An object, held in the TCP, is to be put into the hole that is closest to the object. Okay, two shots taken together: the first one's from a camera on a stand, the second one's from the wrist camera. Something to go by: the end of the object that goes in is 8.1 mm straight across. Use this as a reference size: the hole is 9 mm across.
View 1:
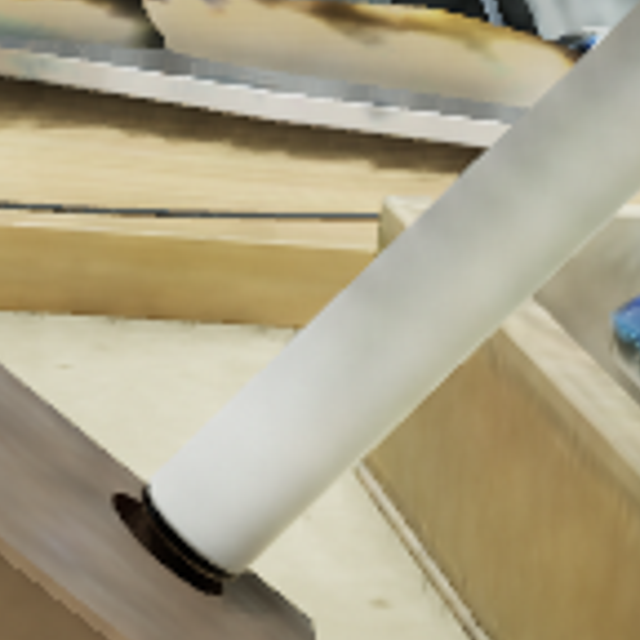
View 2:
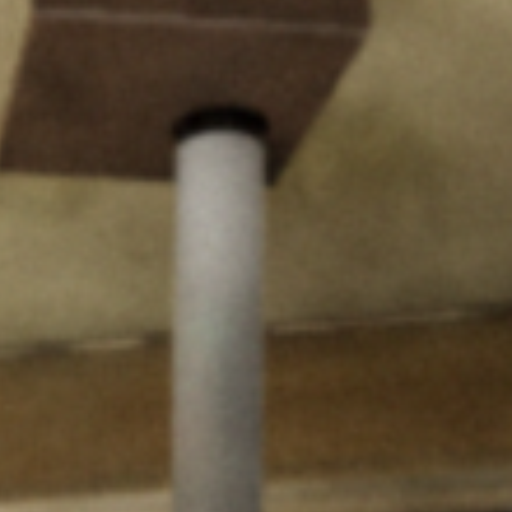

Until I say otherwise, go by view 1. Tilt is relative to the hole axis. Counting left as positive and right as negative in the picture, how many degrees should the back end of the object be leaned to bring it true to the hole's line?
2°
